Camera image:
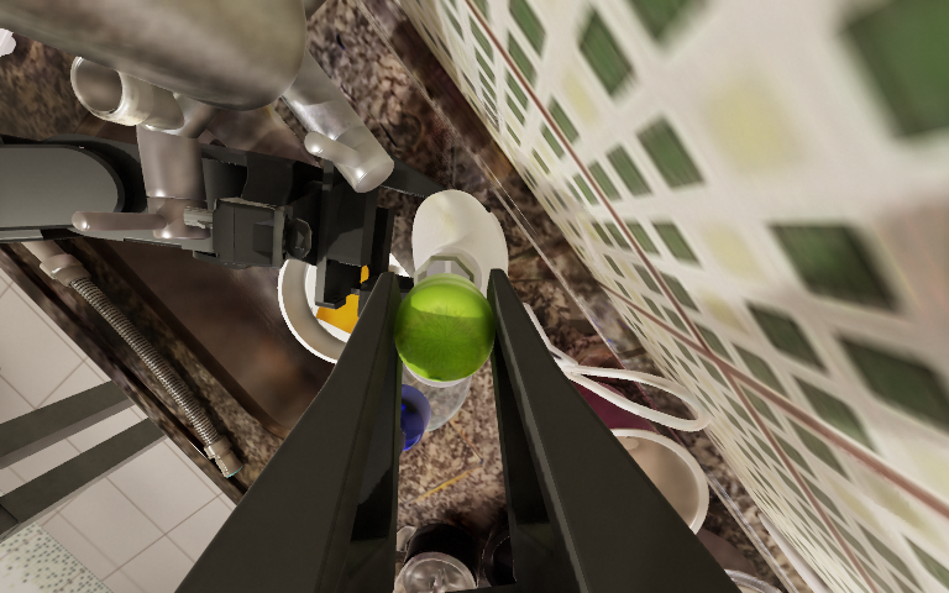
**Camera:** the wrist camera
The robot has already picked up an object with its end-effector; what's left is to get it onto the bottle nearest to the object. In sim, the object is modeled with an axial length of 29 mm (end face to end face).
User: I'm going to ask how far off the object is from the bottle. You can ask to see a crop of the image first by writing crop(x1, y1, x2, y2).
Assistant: crop(340, 220, 510, 390)
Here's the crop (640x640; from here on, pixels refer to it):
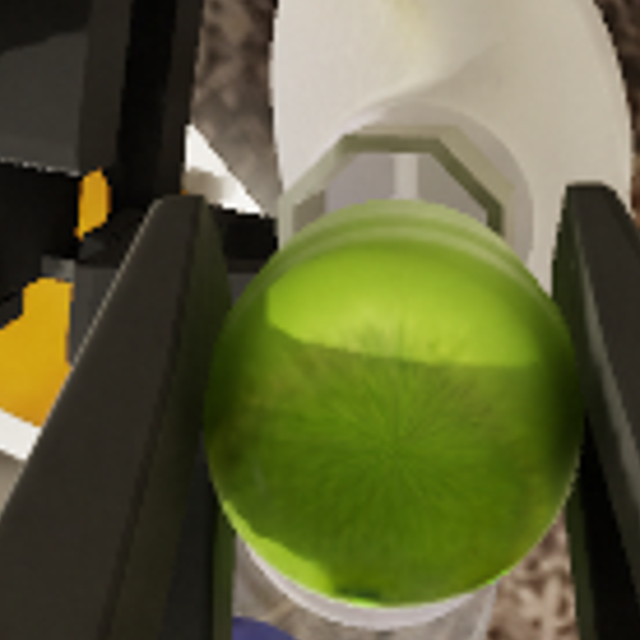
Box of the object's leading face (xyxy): [239, 198, 551, 504]
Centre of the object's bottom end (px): [396, 354]
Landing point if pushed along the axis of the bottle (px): [406, 339]
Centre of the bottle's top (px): [389, 249]
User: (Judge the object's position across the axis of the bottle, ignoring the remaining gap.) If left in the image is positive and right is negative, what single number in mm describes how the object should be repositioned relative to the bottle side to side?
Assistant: +1.4 mm
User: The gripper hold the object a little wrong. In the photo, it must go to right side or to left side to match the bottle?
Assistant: Left side
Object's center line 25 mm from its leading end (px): [396, 435]
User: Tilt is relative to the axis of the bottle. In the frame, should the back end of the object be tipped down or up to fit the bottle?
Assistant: down
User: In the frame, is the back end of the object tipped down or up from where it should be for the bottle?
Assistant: up
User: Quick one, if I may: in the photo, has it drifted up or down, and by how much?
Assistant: Down, 8.0 mm
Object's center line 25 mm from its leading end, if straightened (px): [325, 461]
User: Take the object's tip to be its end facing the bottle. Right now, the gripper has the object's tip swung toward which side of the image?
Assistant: Left
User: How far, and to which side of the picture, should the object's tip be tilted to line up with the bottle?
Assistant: 10° to the right
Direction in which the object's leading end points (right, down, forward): [-0.09, -0.15, 0.98]
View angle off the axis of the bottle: 16°
